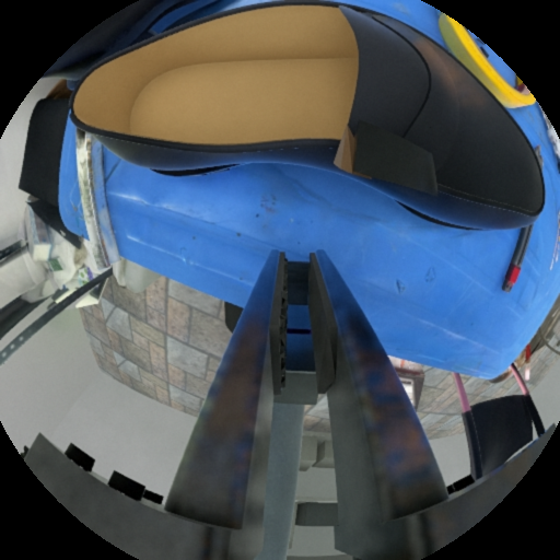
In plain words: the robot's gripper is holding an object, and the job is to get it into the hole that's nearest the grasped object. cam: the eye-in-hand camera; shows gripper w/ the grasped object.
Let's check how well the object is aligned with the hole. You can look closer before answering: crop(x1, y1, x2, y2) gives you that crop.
crop(240, 250, 360, 370)
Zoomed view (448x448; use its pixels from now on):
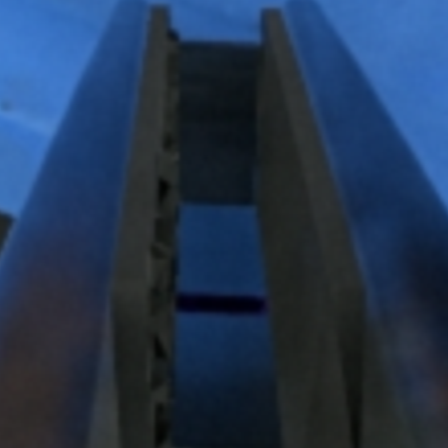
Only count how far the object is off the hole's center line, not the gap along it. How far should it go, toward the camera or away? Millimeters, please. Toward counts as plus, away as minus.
+2.1 mm
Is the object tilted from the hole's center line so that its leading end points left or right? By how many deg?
0 deg
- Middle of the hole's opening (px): (218, 303)
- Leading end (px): (215, 205)
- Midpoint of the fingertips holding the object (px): (216, 106)
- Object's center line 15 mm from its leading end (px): (218, 86)
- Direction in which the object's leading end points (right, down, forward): [0.01, 0.90, 0.44]
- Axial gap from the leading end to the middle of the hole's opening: 0.0130 m
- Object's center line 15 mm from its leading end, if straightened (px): (217, 86)
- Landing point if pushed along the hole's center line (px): (212, 292)
